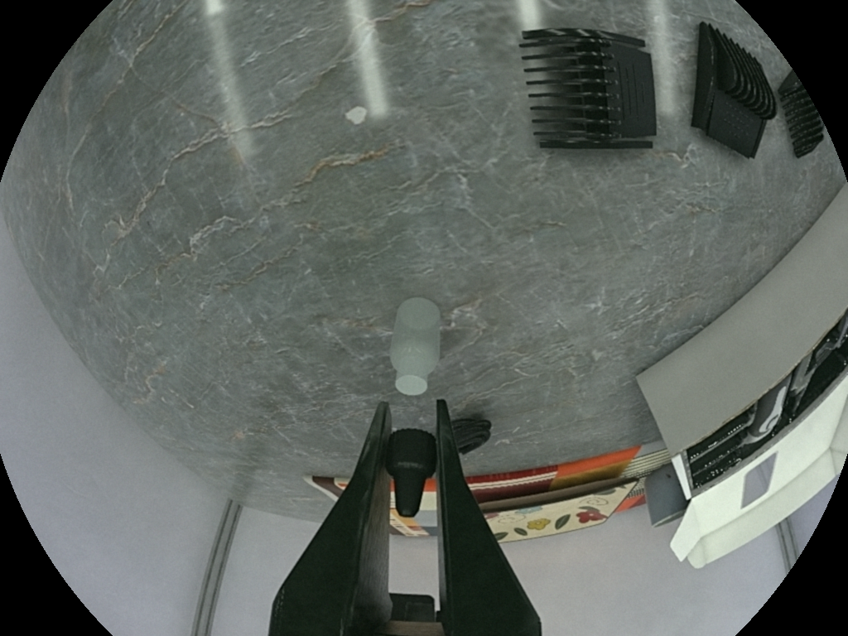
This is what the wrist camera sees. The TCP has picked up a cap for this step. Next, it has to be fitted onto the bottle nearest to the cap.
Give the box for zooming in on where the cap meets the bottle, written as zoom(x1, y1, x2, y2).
zoom(260, 370, 500, 610)
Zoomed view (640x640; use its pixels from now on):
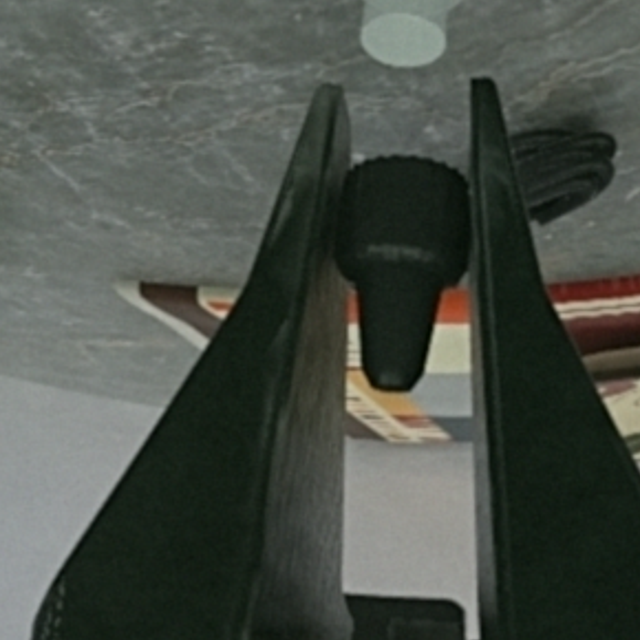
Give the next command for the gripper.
Move the cap 2.2 mm left. Then slide it straight on.
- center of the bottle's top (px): (403,41)
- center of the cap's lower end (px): (406,185)
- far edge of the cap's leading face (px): (403,212)
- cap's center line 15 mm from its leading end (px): (398,300)
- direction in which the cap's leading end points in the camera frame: [0.05, -0.63, 0.77]
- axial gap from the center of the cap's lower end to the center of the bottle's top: 22.5 mm
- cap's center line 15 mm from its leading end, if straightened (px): (397,299)
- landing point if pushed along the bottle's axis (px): (418,41)
